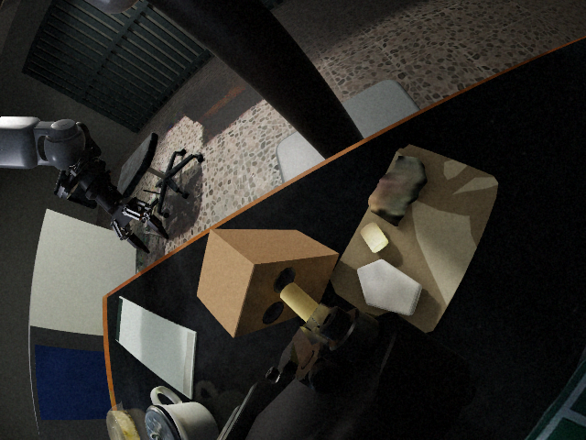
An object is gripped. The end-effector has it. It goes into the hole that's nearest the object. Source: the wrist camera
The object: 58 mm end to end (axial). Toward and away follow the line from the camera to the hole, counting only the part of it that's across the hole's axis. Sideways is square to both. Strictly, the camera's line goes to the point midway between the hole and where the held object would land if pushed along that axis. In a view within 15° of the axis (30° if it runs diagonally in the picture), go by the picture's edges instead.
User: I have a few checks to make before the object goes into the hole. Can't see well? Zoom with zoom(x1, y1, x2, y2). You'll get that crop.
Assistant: zoom(230, 240, 330, 340)
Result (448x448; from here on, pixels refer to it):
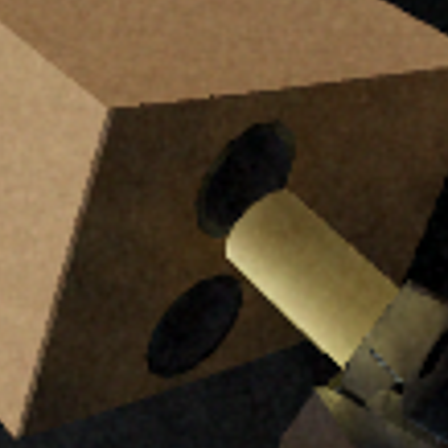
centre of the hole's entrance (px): [246, 180]
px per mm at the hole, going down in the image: 6.6
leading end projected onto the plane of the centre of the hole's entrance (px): [240, 210]
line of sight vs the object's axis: 64 deg
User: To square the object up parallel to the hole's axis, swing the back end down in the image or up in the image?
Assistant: up
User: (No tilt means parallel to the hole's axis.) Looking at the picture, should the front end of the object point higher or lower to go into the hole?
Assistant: lower
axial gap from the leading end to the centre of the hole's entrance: 4.6 mm
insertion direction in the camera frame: [-0.70, -0.37, 0.61]
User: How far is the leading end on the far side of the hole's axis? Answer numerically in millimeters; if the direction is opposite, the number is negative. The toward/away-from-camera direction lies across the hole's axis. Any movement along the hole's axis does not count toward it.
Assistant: +3.7
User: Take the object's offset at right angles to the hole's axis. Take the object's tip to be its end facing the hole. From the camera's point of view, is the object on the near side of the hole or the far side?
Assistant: The far side.
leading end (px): [260, 225]
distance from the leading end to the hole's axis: 5.6 mm
